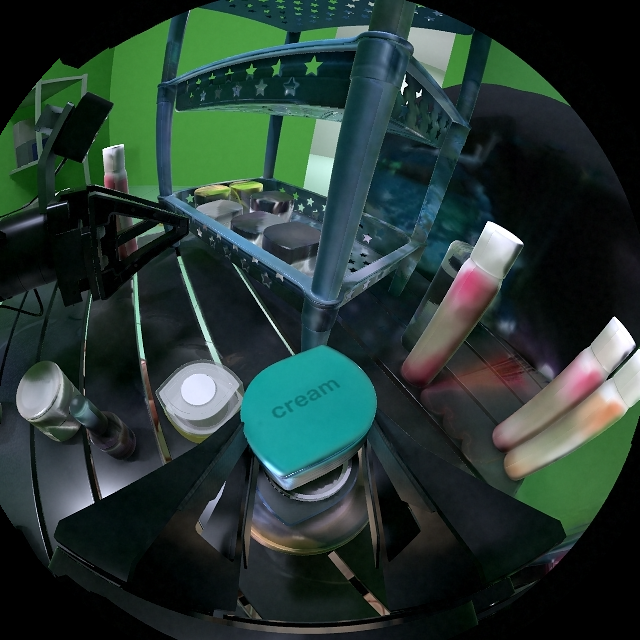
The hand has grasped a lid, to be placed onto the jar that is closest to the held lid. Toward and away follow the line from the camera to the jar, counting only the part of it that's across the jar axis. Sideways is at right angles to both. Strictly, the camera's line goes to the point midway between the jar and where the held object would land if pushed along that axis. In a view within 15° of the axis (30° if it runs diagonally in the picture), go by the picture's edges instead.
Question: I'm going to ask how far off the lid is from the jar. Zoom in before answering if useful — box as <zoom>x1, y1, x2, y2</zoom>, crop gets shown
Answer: <zoom>200, 290, 410, 500</zoom>
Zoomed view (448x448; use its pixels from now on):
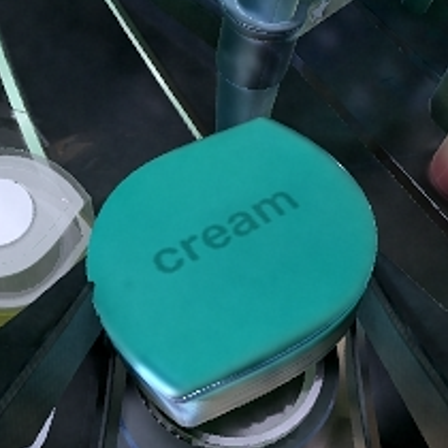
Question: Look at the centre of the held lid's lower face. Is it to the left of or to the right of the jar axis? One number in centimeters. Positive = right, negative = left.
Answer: -0.6
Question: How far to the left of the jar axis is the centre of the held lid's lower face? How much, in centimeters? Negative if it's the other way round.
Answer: +0.6
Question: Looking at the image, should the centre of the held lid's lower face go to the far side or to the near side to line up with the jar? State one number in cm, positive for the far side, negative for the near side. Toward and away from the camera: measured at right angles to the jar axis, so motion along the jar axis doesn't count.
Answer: -1.2
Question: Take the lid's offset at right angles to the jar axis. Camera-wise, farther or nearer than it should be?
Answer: Farther
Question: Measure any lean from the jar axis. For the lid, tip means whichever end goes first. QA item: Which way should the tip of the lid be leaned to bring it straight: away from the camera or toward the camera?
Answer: The tip should be leaned 3° away from the camera.
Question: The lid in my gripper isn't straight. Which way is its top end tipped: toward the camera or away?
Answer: Away from the camera.
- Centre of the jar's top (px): (232, 354)
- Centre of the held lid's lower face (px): (233, 276)
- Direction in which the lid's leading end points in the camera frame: [0.00, 0.81, 0.59]
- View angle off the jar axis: 18°
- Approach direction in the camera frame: [-0.19, 0.71, 0.68]
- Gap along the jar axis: 0.7 cm
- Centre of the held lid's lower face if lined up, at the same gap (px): (238, 345)
